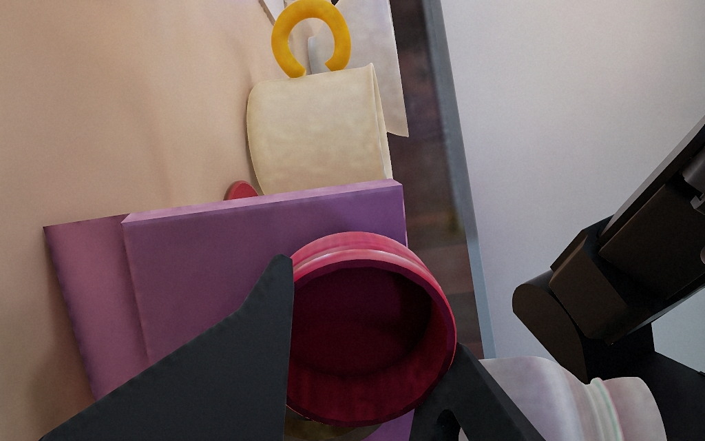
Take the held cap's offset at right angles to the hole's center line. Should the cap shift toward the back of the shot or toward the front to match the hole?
Toward the back
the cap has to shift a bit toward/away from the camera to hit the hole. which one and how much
away, 29 mm
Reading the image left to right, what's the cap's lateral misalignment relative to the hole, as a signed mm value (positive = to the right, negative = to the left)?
+13 mm
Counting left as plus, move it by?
13 mm
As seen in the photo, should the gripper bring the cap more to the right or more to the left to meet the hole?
It should bring it more to the left.
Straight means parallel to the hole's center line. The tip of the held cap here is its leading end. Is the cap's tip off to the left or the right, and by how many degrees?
The right, 7°
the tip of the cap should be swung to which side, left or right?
left
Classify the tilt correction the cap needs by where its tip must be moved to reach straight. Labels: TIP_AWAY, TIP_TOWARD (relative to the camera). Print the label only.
TIP_AWAY
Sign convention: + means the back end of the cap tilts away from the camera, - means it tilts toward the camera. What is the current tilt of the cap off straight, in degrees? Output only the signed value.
+7
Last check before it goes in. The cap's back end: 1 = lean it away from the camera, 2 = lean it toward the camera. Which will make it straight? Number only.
2
